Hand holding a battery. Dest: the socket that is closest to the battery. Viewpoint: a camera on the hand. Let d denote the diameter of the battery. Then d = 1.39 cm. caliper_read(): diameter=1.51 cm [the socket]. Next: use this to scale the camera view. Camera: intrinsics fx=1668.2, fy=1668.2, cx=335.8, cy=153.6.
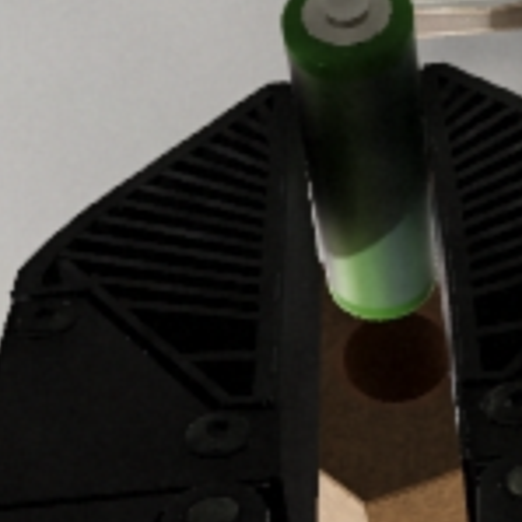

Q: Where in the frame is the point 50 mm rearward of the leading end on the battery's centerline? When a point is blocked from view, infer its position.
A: [345, 5]

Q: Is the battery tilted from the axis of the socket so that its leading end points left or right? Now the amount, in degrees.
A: left, 1°

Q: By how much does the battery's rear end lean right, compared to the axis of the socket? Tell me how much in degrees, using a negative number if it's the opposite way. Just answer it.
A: 1

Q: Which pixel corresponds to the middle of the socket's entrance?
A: [396, 356]

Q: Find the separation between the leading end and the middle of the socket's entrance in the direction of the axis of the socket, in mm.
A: 26 mm

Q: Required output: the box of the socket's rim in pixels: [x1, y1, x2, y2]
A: [343, 311, 450, 402]

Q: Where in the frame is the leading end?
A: [382, 277]

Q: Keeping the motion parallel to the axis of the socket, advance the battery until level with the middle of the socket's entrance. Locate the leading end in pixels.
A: [402, 387]

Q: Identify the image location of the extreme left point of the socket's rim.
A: [343, 365]

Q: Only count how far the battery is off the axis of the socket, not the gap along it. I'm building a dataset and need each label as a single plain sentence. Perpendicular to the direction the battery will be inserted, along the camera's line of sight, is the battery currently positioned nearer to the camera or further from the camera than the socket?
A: It is positioned nearer to the camera.

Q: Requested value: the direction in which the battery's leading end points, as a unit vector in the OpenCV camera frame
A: [0.10, 0.62, 0.78]
